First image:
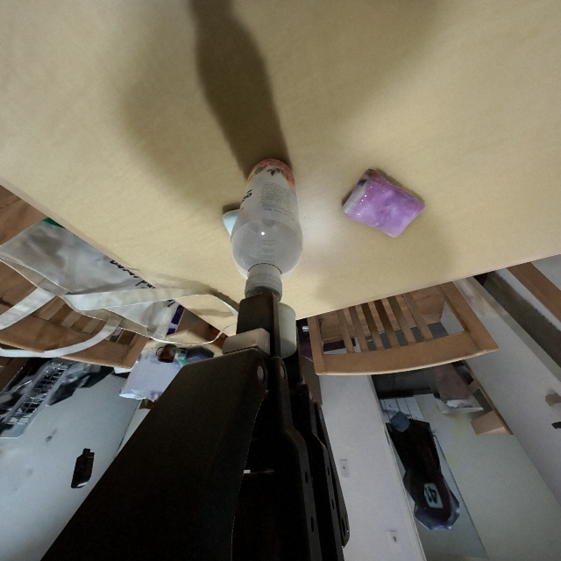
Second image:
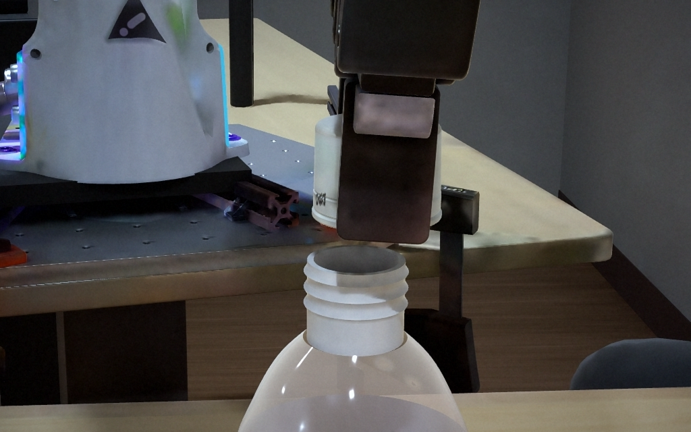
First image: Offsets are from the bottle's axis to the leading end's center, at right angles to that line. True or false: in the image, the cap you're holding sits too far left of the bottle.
False

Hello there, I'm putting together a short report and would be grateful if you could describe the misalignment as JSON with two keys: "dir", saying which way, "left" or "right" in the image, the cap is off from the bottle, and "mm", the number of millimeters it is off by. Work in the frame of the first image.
{"dir": "right", "mm": 6.1}

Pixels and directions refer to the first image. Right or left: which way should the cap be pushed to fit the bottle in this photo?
It should be pushed to the left.

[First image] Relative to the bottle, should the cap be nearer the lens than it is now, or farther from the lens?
Nearer

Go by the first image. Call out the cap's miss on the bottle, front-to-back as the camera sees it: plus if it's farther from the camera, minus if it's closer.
+1.6 mm
